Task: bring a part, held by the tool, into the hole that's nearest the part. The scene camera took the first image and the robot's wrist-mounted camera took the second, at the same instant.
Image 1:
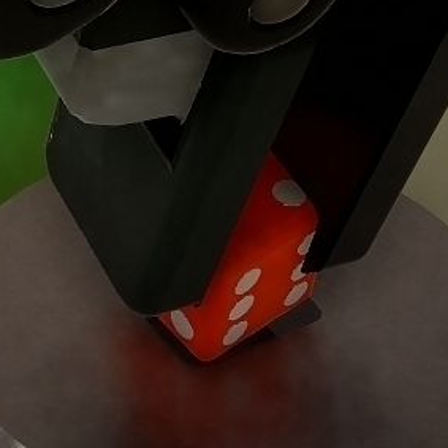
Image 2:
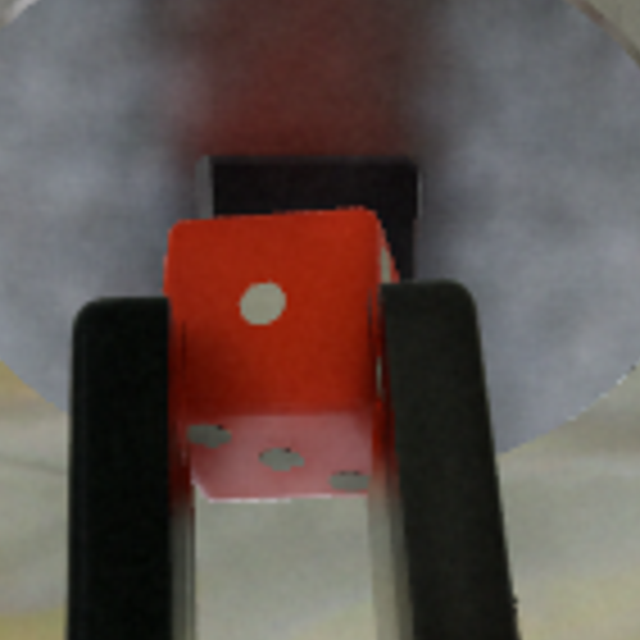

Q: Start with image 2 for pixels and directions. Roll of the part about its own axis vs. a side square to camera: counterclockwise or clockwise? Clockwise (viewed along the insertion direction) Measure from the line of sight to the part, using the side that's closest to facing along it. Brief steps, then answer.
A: Across its leading end, its midline runs from [193, 267] to [396, 254]
Square to the camera, that would run from [189, 254] to [397, 268]
So it's rolled about 14° counterclockwise
Final answer: counterclockwise

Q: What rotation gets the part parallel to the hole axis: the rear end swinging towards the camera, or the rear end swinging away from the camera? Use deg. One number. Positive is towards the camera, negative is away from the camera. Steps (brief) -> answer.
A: Leading end at [293, 261]
10 mm back along its center line: [285, 385]
If it were straight, that would be at [287, 364]
The difference has a component of 24.6 px away from the camera
At about 9.73 px/mm, that's 24.6 / 9.73 = 2.5 mm
Its rear end leans asin(2.5 / 10) = 14° that way, so its leading end points towards the camera
Final answer: 14

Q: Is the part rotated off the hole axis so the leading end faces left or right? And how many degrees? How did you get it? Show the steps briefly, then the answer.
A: Leading end at [293, 261]
10 mm back along its center line: [285, 385]
If it were straight, that would be at [287, 364]
The difference has a component of 0.2 px left
At about 14.27 px/mm, that's 0.2 / 14.27 = 0.0 mm
Its rear end leans asin(0.0 / 10) = 0° that way
Final answer: 0°

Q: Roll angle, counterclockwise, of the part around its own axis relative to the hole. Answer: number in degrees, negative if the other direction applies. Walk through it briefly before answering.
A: Across its leading end, its midline runs from [193, 267] to [396, 254]
Matched to the hole, that would run from [190, 258] to [397, 264]
So it's rolled about 10° counterclockwise
Final answer: 10
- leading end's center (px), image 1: [207, 282]
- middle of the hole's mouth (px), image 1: [214, 295]
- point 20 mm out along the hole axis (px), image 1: [215, 136]
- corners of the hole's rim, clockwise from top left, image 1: [107, 275], [236, 229], [329, 316], [190, 371]
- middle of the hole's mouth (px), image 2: [308, 237]
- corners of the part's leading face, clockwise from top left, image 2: [165, 213], [377, 198], [414, 306], [218, 318]
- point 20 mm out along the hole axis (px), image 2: [296, 451]
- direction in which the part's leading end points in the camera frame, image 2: [0.05, -0.78, 0.62]
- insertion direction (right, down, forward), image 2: [0.04, -0.60, 0.80]
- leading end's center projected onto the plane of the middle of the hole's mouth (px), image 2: [295, 239]
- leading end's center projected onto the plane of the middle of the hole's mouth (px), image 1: [207, 299]

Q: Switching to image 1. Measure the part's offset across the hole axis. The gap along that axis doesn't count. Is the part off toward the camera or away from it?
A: toward

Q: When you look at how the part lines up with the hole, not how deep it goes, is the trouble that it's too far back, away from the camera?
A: No

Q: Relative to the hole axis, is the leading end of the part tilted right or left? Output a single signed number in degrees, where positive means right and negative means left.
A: -7
